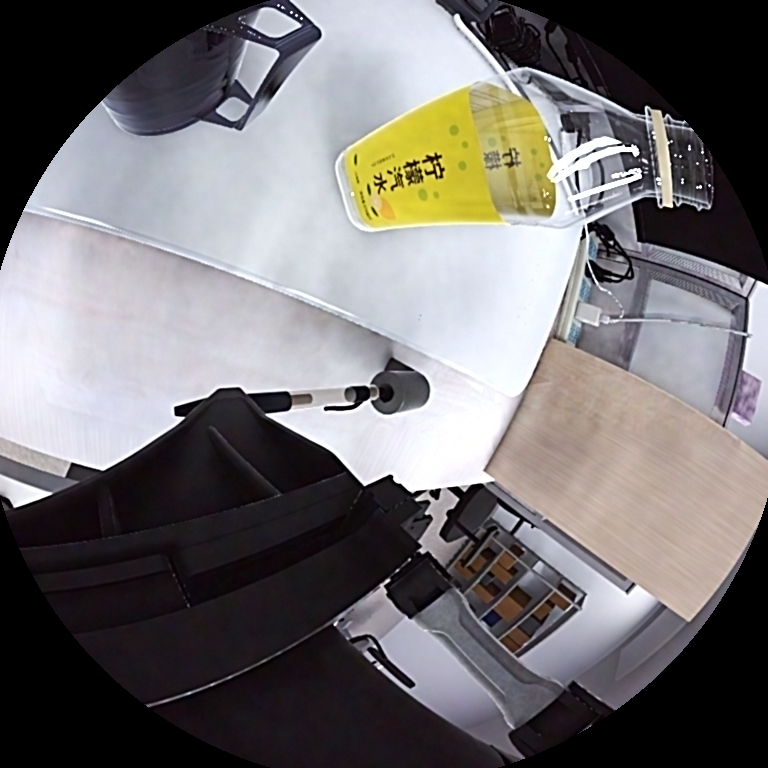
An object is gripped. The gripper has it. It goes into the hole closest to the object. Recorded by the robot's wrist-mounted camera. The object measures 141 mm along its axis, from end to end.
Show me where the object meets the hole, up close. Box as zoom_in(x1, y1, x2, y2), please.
zoom_in(330, 340, 430, 440)
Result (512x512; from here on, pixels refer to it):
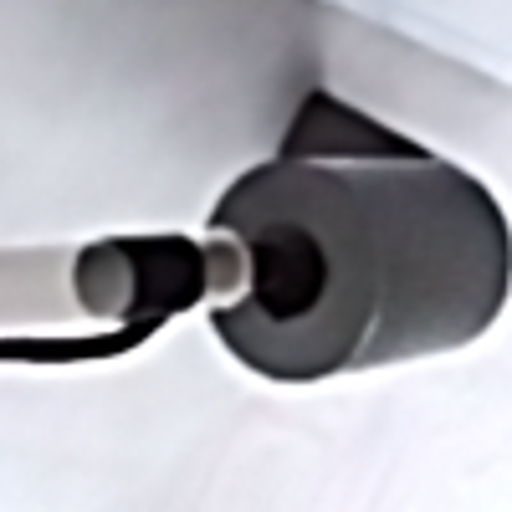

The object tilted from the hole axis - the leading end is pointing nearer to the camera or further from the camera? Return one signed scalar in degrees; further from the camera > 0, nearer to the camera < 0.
-1

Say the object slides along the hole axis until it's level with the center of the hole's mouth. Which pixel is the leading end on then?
x=297, y=260

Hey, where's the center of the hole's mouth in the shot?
x=284, y=272

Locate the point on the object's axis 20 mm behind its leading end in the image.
x=175, y=272

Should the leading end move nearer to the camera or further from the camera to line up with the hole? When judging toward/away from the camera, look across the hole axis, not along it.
Further

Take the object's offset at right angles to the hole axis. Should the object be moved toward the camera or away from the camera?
away from the camera

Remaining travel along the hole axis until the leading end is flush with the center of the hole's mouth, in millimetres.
8 mm

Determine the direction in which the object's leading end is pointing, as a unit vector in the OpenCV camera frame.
[0.60, -0.04, 0.80]
